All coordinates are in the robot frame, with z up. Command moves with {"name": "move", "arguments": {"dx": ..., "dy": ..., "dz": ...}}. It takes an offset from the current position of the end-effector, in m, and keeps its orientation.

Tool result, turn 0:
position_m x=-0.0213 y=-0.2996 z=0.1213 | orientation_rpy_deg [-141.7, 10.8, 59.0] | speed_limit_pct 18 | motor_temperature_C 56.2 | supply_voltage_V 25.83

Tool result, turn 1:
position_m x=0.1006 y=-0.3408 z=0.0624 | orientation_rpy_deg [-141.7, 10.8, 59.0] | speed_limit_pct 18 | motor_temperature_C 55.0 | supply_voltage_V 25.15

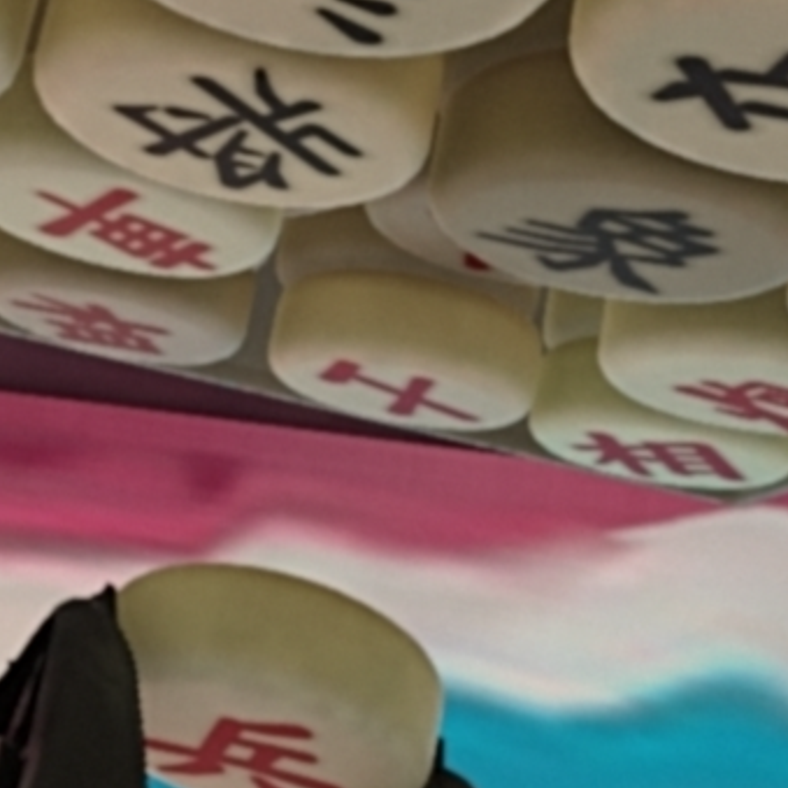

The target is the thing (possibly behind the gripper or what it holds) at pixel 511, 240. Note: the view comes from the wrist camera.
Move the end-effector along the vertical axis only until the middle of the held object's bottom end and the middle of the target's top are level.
{"name": "move", "arguments": {"dx": 0.0000, "dy": 0.0000, "dz": -0.0381}}

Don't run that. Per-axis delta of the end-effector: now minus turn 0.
x=0.1219 y=-0.0412 z=-0.0589

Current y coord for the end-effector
-0.3408

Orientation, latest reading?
[-141.7, 10.8, 59.0]

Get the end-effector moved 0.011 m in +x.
{"name": "move", "arguments": {"dx": 0.0110, "dy": 0.0000, "dz": 0.0000}}
